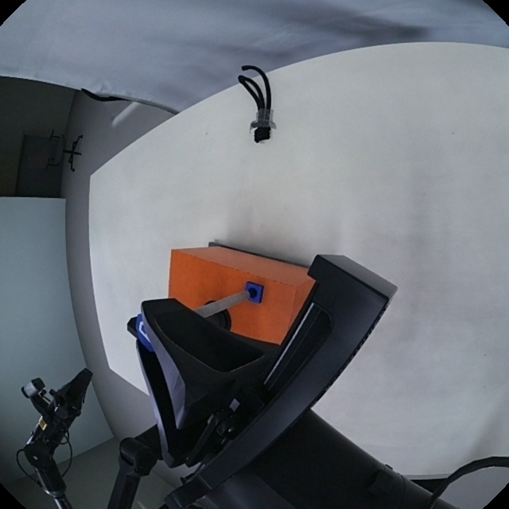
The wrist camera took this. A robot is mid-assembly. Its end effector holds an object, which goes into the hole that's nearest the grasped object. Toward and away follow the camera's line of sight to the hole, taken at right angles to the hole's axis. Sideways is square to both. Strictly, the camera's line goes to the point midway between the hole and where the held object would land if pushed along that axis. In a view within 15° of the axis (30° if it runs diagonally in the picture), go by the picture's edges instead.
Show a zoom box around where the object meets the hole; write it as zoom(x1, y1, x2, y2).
zoom(190, 250, 290, 350)
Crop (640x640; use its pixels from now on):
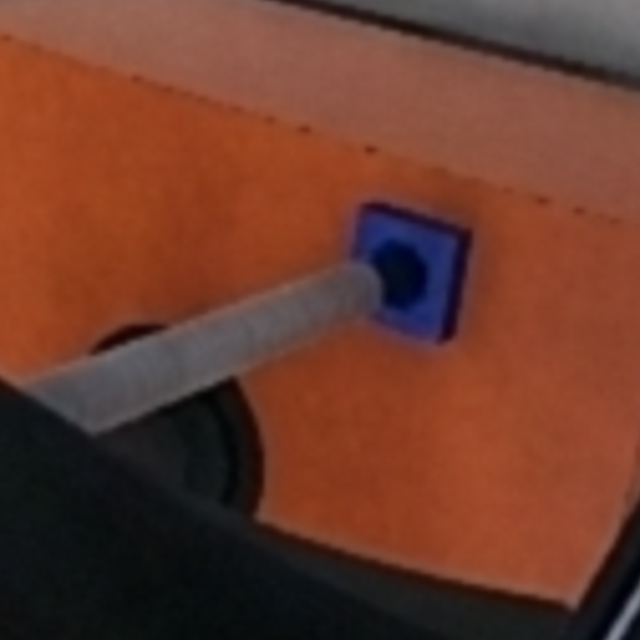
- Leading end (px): [369, 284]
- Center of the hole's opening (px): [398, 275]
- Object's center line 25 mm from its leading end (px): [268, 325]
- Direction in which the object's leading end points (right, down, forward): [0.49, -0.07, 0.87]
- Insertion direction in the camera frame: [0.50, -0.07, 0.86]
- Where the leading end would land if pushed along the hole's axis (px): [407, 269]

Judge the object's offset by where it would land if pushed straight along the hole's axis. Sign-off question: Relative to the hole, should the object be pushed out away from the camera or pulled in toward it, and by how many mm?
Out away from the camera, 1.9 mm

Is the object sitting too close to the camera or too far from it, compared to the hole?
Too close

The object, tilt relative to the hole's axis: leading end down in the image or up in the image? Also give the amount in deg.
0°

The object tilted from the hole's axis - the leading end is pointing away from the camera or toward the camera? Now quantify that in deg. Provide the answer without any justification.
1° away

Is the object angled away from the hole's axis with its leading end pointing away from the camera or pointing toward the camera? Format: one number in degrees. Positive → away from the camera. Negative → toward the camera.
1

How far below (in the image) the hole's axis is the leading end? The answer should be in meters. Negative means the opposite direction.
-0.0003
